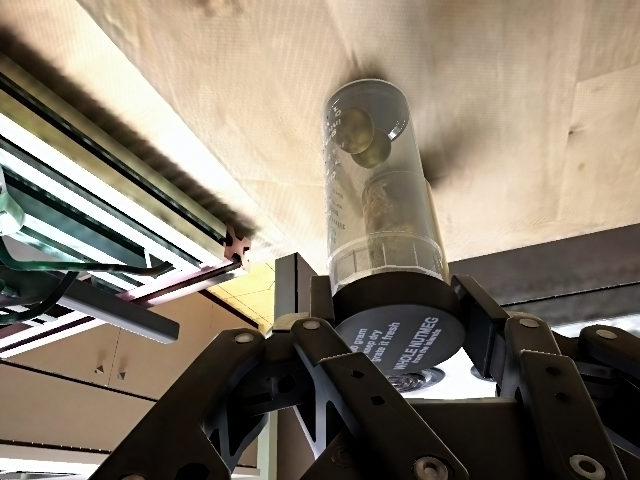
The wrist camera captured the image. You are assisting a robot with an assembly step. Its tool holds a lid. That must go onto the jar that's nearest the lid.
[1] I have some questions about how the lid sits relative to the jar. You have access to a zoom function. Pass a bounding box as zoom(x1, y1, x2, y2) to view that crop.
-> zoom(280, 180, 480, 380)
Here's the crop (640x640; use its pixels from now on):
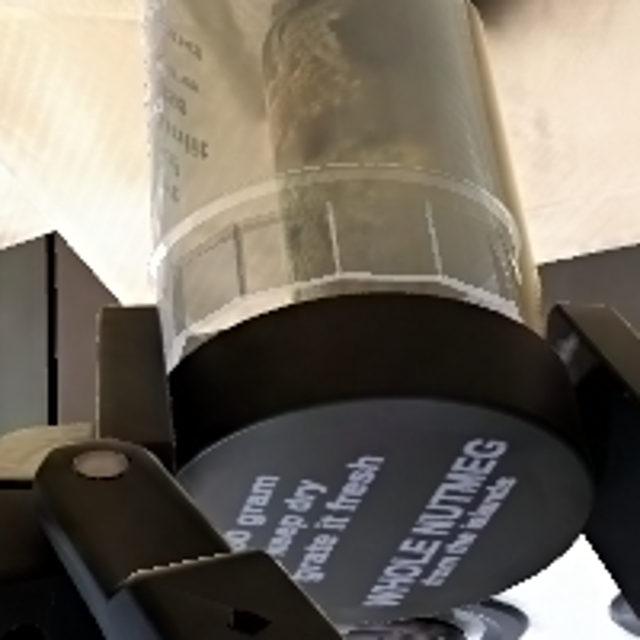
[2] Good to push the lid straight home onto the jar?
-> Not yet. Tilt the lid's rear end 11.0° farther from the camera, pivoting on its leading end. Then slide it straight on.
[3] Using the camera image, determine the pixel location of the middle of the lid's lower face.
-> (357, 424)
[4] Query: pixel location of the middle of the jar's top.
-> (345, 360)
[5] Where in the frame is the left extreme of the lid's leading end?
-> (147, 448)
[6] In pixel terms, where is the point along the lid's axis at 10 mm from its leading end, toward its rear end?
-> (367, 498)
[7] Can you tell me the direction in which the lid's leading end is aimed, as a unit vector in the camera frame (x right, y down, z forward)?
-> [0.00, -0.73, 0.69]
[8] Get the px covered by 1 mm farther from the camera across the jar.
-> 3.5
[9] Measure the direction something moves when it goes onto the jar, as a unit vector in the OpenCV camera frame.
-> [-0.04, -0.84, 0.54]
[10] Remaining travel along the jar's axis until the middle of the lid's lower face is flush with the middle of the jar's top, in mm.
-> 8.3 mm
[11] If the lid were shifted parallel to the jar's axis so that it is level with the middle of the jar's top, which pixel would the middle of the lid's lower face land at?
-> (348, 361)
